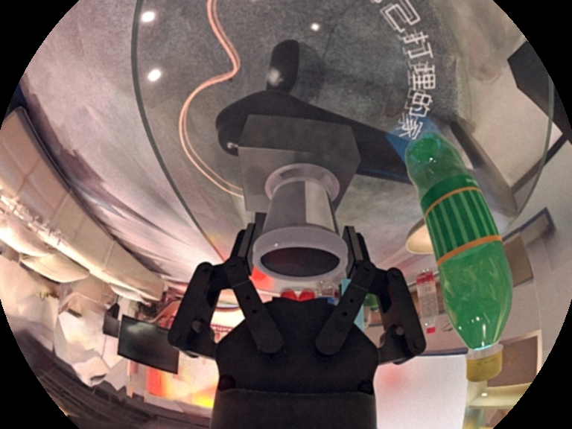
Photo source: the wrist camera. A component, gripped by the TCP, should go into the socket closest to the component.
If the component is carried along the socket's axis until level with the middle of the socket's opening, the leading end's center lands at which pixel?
[301, 190]

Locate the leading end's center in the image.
[301, 196]

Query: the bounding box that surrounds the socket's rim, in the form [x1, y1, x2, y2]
[270, 167, 334, 208]

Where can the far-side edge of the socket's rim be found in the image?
[302, 208]

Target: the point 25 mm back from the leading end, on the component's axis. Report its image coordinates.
[301, 218]

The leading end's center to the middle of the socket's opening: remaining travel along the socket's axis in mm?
7.0 mm

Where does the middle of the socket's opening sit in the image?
[302, 190]

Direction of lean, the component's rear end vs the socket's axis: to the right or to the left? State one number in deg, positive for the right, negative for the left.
0

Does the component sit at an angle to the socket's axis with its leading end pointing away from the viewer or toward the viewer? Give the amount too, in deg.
Away, 6°

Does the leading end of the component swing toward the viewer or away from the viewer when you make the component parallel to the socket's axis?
Toward

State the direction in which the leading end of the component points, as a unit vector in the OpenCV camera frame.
[0.06, -0.79, 0.61]
